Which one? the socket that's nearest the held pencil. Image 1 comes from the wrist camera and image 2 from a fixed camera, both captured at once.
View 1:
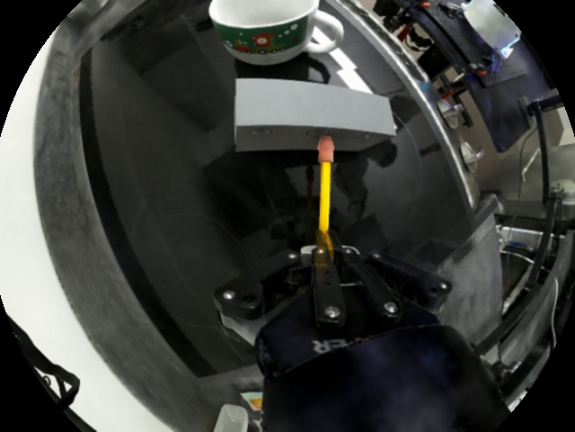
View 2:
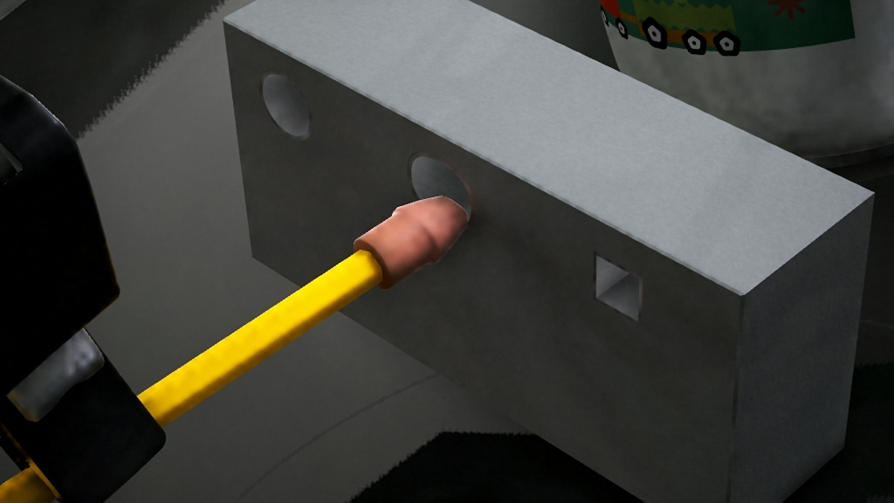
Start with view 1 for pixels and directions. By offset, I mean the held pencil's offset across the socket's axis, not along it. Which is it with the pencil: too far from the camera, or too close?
Too far from the camera, 2.8 mm.
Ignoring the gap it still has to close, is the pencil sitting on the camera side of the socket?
No
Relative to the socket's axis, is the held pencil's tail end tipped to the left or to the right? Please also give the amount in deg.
left, 6.7°
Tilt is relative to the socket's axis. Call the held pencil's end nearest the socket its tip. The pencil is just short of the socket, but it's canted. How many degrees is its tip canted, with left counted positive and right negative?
-6.7°
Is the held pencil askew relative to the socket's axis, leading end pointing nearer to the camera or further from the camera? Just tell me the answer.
nearer
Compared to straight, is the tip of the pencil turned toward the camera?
Yes
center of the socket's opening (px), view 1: [318, 133]
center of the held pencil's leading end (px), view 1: [326, 136]
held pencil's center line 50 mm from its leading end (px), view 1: [325, 196]
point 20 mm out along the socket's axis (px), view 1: [320, 156]
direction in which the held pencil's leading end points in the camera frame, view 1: [0.02, -0.99, -0.12]
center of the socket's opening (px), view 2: [440, 191]
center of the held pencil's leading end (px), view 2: [456, 209]
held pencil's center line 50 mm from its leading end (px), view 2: [259, 339]
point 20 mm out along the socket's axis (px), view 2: [370, 236]
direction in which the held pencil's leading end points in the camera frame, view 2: [0.75, -0.50, 0.44]
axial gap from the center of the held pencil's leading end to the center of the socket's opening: 2.5 mm
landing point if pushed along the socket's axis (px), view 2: [465, 203]
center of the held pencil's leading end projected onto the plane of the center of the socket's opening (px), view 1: [325, 133]
